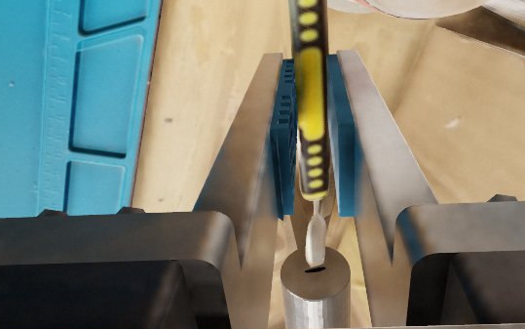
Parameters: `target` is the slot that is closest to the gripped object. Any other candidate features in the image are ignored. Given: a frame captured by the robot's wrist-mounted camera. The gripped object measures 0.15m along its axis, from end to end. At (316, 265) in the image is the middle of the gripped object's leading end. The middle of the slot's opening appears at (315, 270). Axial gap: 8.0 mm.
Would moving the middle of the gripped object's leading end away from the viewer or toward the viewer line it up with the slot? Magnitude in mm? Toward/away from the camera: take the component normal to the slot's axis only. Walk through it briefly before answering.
Leading end at (316, 265), slot at (315, 270)
Gap along the axis ≈ 8.0 mm
Pushed straight in, it lands at (317, 280)
Its miss has a component of 9.8 px toward the viewer
Scale that way ≈ 1.93 px/mm
Offset = 9.8 / 1.93 = 5.1 mm
=> 5.1 mm away
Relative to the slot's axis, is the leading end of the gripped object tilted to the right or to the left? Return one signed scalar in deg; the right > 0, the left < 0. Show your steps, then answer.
Leading end at (316, 265)
50 mm back along its center line: (312, 161)
If it were straight, that would be at (310, 158)
The difference has a component of 0.9 px to the right
At about 2.93 px/mm, that's 0.9 / 2.93 = 0.3 mm
Its back end leans asin(0.3 / 50) = 0° that way
=> 0
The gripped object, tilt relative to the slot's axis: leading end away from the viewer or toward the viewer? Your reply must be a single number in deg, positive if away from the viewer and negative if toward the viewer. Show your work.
If it were straight, the gripped object would be seen about 44° from end-on
It's seen about 41° from end-on
Its back end leans 44 - 41 = 3° toward the viewer, so its leading end points away from the viewer
=> 3
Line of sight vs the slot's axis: 43 deg
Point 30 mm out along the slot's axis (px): (312, 213)
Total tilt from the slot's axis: 3 deg
